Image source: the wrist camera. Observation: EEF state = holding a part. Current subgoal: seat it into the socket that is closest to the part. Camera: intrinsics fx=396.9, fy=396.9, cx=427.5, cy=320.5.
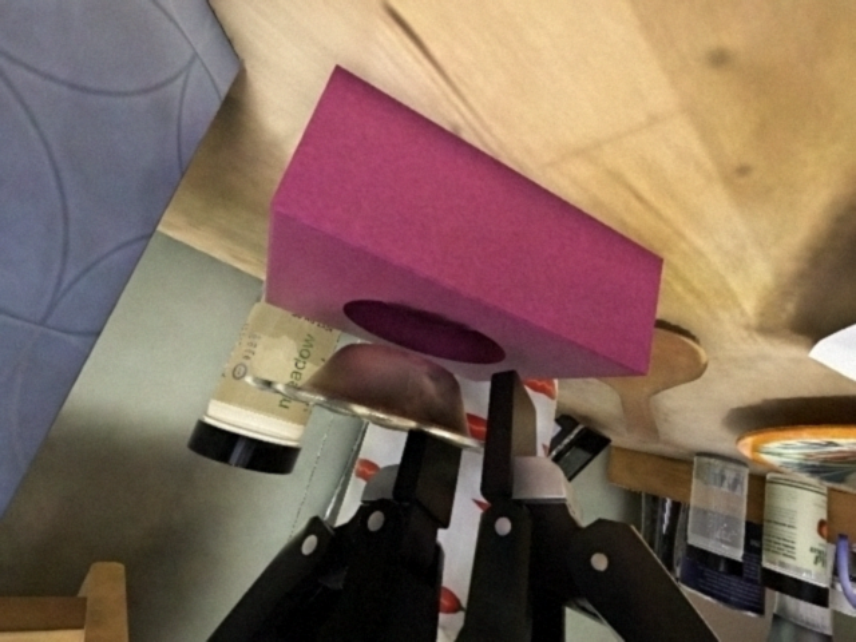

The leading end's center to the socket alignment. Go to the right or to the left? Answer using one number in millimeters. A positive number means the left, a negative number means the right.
-4.7
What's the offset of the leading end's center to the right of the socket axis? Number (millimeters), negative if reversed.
-4.7
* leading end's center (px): (401, 359)
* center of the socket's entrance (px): (422, 335)
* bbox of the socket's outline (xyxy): [342, 299, 505, 363]
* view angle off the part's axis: 80°
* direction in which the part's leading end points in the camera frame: [0.27, -0.92, 0.29]
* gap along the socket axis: 10.2 mm
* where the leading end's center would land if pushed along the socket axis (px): (410, 333)
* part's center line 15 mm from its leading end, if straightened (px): (389, 399)
